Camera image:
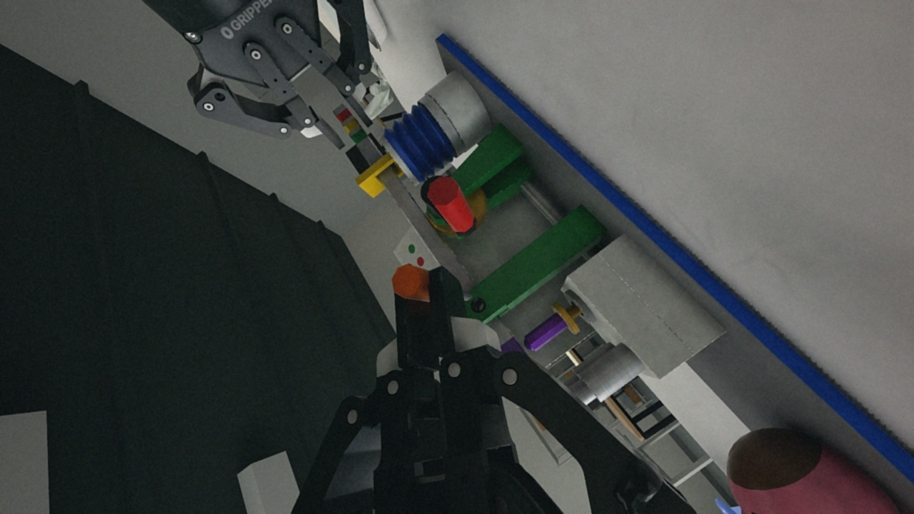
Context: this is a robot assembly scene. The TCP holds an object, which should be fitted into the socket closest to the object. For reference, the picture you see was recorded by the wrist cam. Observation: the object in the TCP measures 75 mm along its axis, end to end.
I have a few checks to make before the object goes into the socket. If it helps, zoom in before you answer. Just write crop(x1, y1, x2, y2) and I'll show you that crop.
crop(430, 250, 530, 350)
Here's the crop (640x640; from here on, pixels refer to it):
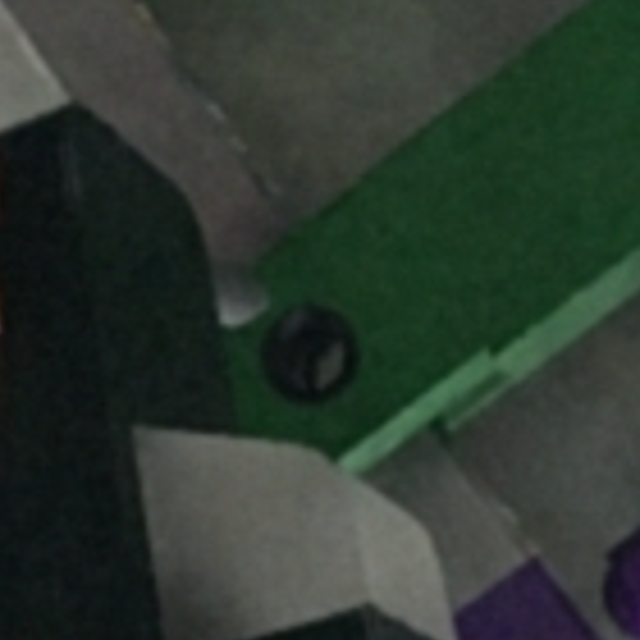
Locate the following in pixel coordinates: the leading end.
[255, 299]
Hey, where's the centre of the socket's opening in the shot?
[309, 354]
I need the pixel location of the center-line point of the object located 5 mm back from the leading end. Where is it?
[237, 294]
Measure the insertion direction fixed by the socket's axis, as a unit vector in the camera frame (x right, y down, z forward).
[0.24, 0.25, 0.94]
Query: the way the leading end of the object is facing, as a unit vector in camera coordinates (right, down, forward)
[0.38, 0.20, 0.90]
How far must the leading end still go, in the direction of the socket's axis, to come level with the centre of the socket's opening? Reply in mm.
Can't tell exactly from nearly end-on: roughly 5 to 27 mm. A side view would settle it.
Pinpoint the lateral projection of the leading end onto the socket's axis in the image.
[278, 337]
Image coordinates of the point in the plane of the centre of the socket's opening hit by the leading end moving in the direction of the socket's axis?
[287, 319]
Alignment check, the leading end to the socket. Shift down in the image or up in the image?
Down
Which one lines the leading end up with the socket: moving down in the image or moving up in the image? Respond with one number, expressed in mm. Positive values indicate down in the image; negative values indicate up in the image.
3.7
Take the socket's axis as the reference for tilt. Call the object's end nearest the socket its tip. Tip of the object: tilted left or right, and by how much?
Right by 9°
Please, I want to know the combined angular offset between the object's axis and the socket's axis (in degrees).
9 degrees
